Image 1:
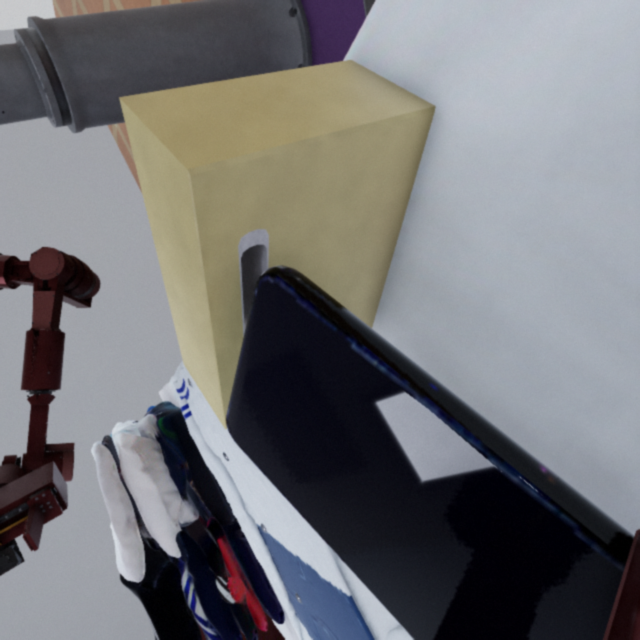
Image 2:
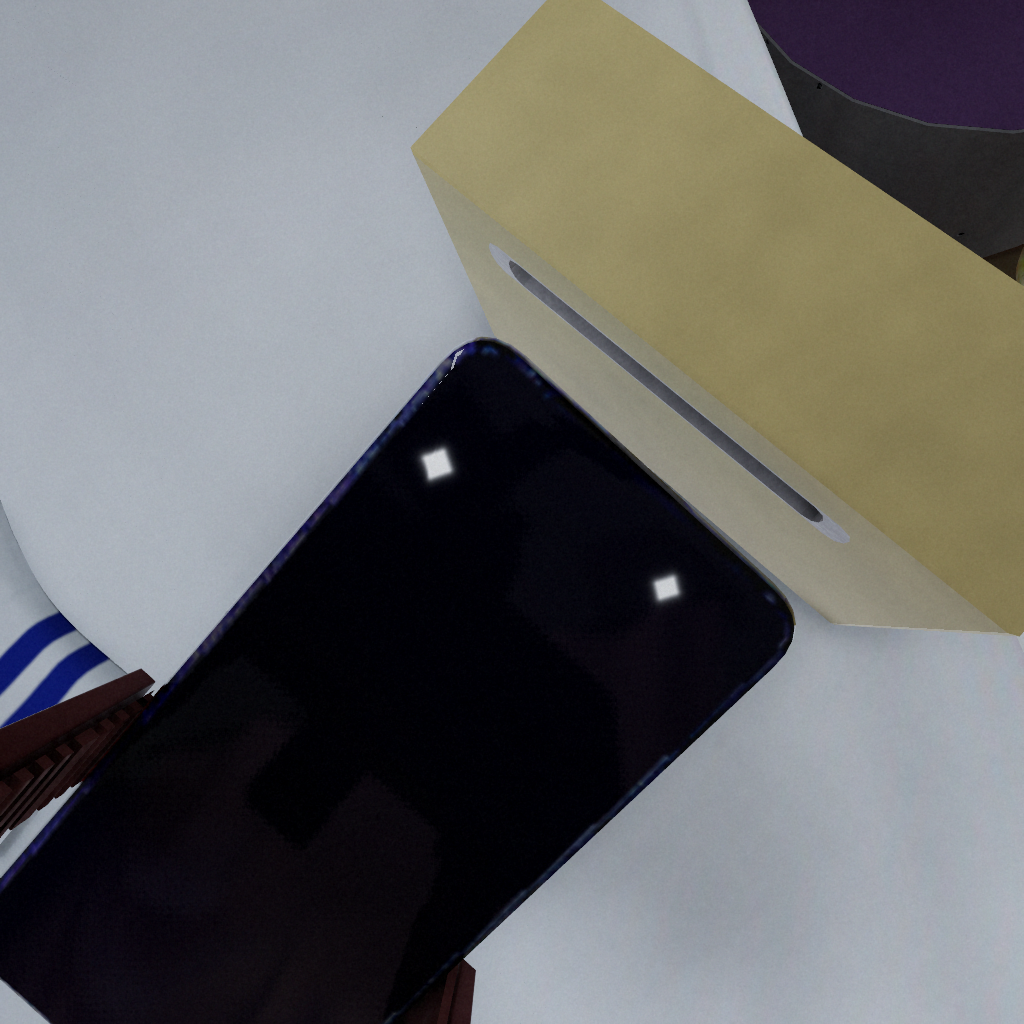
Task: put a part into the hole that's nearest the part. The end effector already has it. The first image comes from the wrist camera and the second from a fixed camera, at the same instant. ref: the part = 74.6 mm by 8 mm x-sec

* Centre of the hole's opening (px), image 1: (255,329)
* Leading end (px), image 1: (244,353)
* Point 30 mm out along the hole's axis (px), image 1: (304,389)
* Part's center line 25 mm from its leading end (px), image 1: (301,408)
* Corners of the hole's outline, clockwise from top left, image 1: (240,250), (266,241), (266,381), (248,391)
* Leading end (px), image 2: (650,469)
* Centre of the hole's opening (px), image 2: (655,386)
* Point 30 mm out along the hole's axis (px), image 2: (545,504)
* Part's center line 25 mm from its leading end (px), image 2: (547,577)
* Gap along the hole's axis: 1.5 cm
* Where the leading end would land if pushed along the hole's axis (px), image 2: (711,403)
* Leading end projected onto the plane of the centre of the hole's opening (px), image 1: (221,322)
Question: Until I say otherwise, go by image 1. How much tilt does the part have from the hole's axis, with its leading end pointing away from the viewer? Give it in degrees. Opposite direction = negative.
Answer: -5
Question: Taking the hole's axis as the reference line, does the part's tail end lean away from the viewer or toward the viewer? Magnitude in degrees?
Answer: Away, 5°
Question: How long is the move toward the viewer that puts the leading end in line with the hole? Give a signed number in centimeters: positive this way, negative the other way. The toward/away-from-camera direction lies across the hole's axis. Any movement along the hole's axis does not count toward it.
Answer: -1.5
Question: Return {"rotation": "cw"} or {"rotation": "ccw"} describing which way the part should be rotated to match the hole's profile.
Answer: {"rotation": "ccw"}
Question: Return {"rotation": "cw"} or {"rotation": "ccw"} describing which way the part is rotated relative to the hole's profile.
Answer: {"rotation": "cw"}
